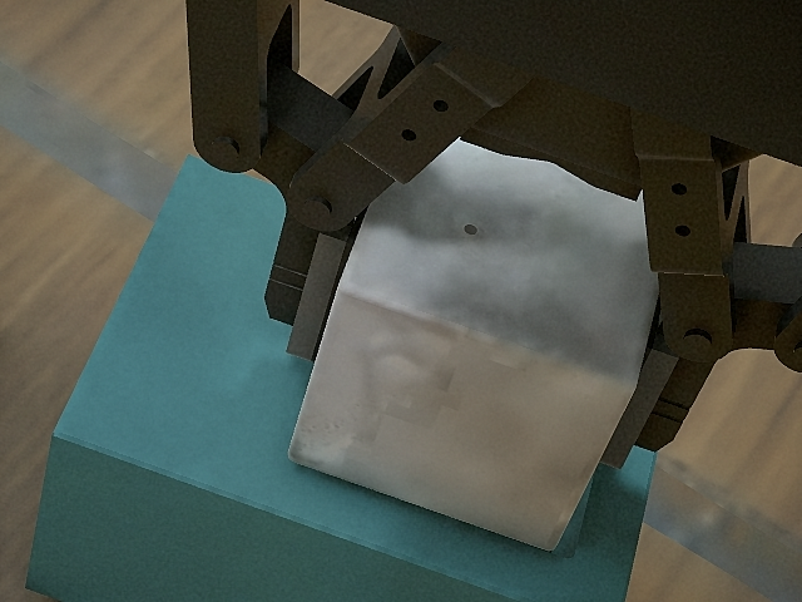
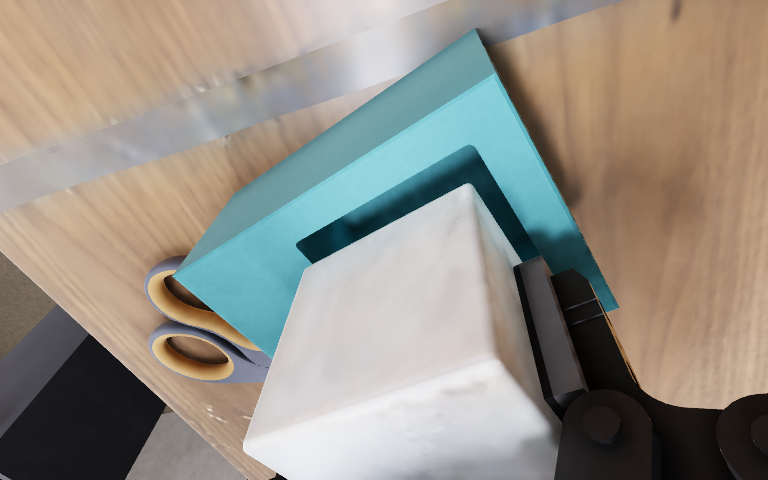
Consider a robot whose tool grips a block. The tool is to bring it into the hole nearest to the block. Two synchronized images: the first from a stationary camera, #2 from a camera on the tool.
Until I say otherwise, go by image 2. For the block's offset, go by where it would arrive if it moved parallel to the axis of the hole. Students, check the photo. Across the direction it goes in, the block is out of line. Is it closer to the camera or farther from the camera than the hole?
Farther
